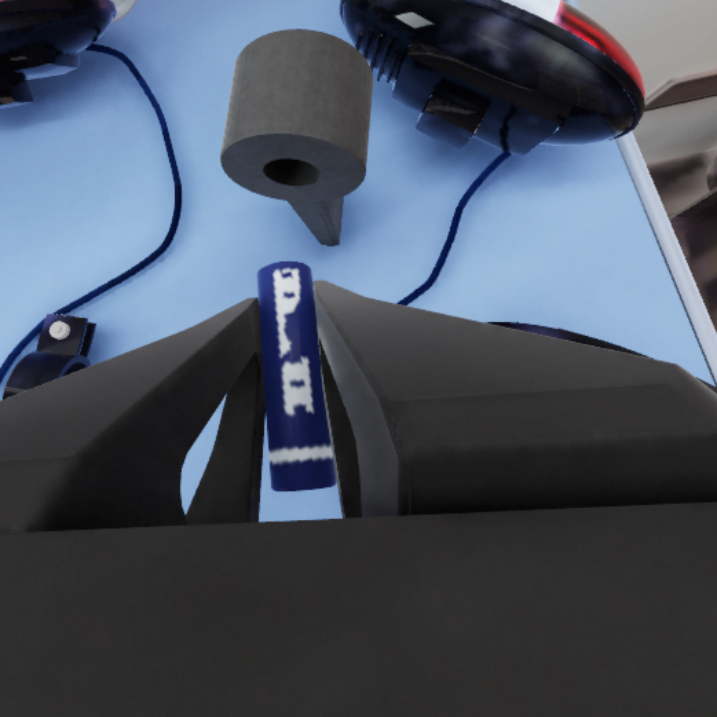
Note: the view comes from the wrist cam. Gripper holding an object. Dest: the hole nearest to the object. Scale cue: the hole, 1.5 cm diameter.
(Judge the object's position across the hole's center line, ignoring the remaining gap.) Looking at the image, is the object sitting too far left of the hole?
No

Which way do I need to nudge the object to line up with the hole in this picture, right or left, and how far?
Left, 0.8 mm

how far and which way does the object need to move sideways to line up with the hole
0.8 mm left

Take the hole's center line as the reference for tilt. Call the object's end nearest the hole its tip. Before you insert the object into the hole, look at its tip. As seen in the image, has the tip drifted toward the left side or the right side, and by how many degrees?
The left side, 11.2 degrees

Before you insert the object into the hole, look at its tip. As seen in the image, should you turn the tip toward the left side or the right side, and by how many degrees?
The right side, 11.2 degrees

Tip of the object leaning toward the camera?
No
